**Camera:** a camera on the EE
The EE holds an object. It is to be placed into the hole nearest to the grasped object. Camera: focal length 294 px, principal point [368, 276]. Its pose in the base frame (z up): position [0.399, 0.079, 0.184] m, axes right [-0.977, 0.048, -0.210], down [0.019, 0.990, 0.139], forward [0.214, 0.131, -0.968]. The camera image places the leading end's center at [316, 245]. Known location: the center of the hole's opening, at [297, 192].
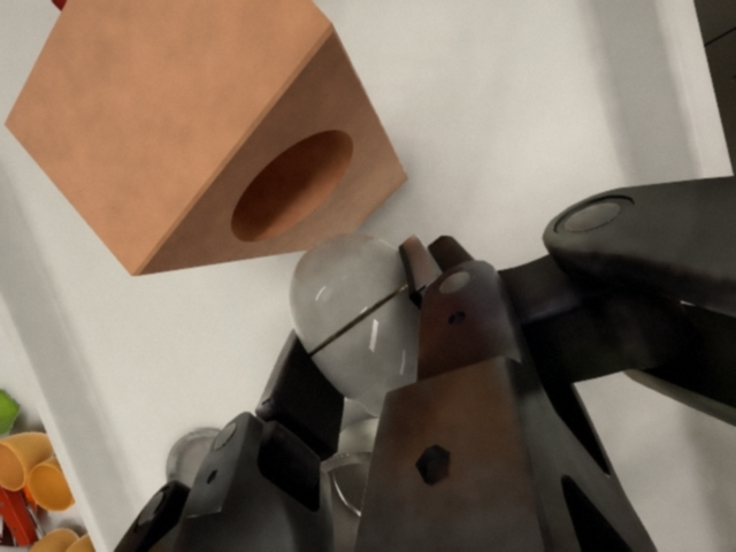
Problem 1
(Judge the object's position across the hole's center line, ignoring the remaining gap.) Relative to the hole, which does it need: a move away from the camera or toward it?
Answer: toward
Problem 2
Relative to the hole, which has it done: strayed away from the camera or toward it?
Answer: away
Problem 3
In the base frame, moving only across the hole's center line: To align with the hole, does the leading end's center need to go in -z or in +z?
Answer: +z
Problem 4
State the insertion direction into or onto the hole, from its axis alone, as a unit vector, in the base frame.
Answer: [0.64, -0.77, 0.00]
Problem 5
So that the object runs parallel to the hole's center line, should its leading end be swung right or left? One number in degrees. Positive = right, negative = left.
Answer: -5
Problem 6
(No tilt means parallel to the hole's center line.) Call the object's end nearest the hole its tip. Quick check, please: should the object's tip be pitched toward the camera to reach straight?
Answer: Yes
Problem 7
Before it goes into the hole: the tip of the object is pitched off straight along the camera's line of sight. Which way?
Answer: Away from the lens
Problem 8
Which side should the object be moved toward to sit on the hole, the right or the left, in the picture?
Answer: right
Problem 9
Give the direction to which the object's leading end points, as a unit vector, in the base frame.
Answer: [0.58, -0.81, -0.08]
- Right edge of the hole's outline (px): [353, 144]
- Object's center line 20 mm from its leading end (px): [354, 298]
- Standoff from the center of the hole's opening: 12.3 mm
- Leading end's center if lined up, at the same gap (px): [326, 225]
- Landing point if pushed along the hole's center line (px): [290, 215]
